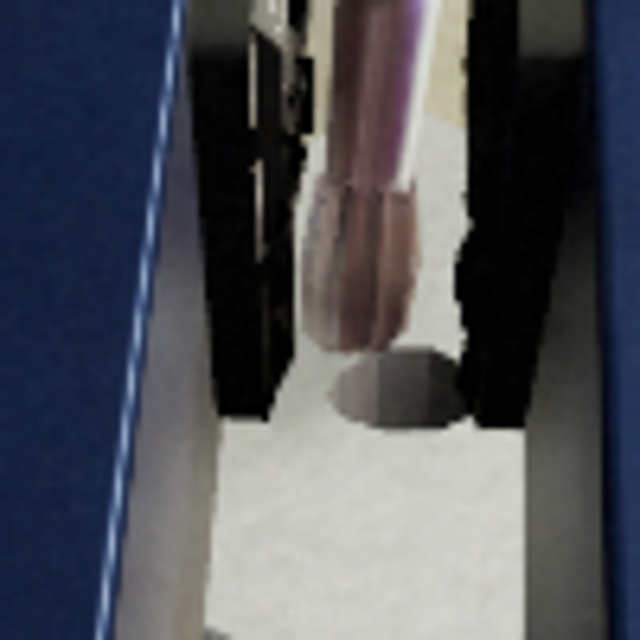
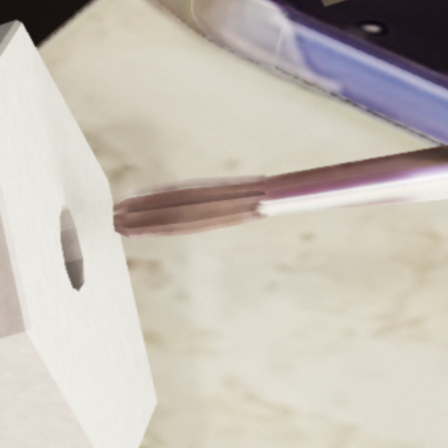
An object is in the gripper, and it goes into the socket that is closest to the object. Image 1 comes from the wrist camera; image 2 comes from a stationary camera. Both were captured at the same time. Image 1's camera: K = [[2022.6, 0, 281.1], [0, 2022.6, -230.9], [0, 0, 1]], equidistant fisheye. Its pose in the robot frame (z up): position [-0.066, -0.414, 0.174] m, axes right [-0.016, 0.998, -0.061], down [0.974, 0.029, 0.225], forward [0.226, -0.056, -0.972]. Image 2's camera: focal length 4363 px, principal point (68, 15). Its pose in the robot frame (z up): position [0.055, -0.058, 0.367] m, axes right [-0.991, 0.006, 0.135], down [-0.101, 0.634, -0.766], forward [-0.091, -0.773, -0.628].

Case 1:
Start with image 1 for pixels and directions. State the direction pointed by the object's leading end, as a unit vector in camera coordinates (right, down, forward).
[-0.01, 0.85, 0.53]
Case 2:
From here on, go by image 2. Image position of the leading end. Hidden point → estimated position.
(113, 216)
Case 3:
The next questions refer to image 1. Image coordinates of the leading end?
(353, 346)
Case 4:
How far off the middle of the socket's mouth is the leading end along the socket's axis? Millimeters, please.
4.8 mm
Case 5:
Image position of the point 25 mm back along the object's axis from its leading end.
(365, 79)
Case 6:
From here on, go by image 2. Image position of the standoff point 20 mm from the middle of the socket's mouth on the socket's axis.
(243, 199)
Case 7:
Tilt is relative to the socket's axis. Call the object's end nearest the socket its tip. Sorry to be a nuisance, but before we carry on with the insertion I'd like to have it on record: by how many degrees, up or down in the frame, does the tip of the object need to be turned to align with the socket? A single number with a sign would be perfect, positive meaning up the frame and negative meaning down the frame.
-8°
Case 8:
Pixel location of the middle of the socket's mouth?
(72, 250)
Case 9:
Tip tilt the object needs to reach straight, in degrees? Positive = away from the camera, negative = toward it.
+6°
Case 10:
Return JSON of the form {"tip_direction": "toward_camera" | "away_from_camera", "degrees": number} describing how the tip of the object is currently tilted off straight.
{"tip_direction": "toward_camera", "degrees": 6}
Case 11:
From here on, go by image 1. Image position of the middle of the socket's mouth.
(408, 389)
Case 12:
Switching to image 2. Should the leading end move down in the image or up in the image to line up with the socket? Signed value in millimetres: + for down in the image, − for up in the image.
2.2
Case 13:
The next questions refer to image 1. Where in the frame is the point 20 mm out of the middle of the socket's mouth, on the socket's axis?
(419, 233)
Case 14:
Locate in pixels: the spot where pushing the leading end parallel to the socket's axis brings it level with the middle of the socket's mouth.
(352, 381)
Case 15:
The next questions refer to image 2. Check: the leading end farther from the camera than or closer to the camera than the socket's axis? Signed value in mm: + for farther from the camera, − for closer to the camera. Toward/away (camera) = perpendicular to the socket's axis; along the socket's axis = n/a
3.4
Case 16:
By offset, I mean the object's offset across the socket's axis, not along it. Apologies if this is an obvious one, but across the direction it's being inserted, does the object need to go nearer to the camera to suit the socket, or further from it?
nearer
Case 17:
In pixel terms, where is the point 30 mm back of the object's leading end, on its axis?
(383, 178)
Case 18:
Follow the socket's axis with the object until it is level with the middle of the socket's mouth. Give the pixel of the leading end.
(73, 228)
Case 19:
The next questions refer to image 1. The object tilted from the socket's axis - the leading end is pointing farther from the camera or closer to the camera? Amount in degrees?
closer, 10°
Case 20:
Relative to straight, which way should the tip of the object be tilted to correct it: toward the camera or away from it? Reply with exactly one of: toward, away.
away
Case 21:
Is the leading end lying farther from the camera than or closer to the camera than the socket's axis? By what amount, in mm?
farther, 0.5 mm
